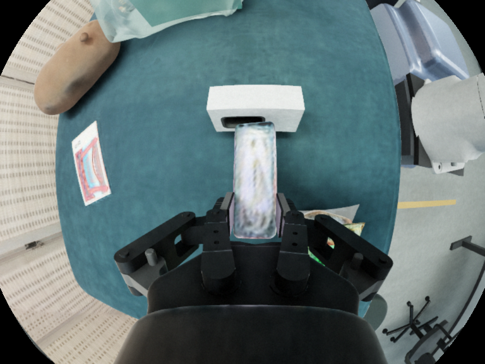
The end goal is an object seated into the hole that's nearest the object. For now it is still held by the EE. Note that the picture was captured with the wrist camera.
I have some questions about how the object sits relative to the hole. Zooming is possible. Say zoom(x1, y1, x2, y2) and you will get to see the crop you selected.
zoom(120, 50, 340, 270)
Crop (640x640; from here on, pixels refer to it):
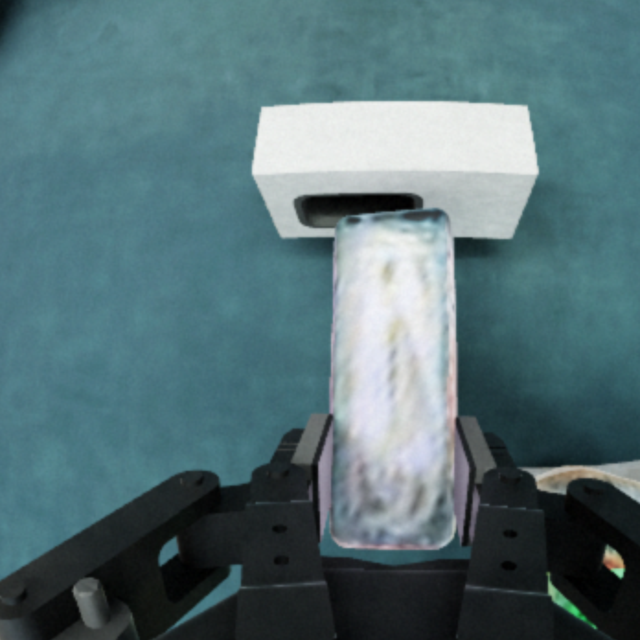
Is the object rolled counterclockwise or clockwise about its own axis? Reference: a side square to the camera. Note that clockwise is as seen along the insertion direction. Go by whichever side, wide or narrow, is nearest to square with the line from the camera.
counterclockwise
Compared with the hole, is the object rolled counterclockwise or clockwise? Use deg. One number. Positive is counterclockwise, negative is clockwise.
11
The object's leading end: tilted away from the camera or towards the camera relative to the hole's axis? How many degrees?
away, 1°
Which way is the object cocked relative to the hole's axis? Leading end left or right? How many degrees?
left, 1°
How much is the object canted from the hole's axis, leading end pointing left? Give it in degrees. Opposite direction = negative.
1
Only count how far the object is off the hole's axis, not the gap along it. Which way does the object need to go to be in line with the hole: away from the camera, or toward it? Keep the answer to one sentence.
It needs to go away from the camera.
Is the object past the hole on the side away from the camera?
No
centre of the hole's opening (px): [358, 211]
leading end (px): [394, 221]
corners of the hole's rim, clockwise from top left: [298, 196], [415, 195], [414, 225], [308, 226]
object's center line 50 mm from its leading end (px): [394, 365]
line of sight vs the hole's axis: 60°
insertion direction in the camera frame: [0.03, -0.98, 0.20]
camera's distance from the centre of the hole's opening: 18.7 cm
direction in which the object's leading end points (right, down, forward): [0.02, -0.98, 0.22]
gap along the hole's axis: 6.5 mm
